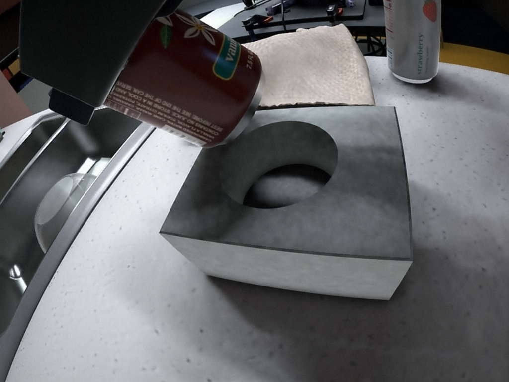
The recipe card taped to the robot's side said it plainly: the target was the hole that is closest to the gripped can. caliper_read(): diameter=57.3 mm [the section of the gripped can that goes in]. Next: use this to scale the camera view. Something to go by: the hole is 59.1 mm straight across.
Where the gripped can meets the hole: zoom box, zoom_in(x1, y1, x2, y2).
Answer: zoom_in(60, 0, 370, 310)
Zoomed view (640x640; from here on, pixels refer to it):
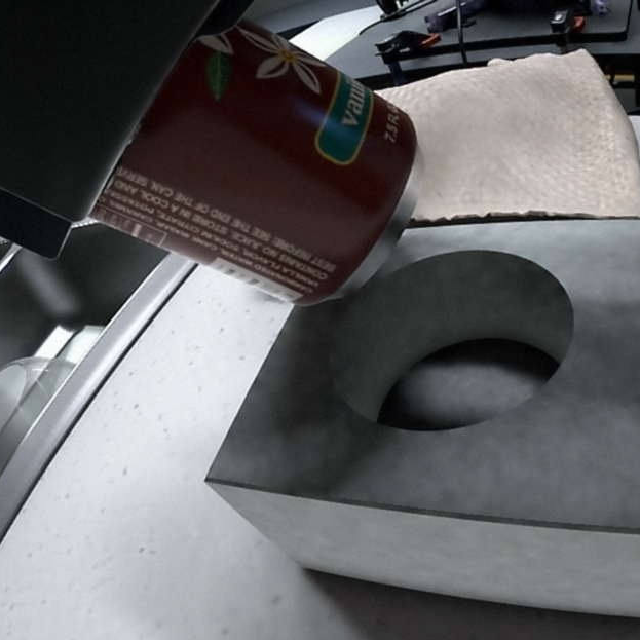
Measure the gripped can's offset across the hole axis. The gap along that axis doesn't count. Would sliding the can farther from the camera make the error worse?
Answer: Yes
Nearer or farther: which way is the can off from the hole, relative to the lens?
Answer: Farther
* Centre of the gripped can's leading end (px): [369, 219]
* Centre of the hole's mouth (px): [447, 326]
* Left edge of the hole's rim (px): [330, 369]
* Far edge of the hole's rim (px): [419, 259]
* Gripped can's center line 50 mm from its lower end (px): [197, 131]
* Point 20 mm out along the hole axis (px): [425, 260]
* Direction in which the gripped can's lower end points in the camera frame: [0.78, 0.31, 0.54]
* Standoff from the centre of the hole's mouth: 0.0158 m
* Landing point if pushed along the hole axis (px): [387, 264]
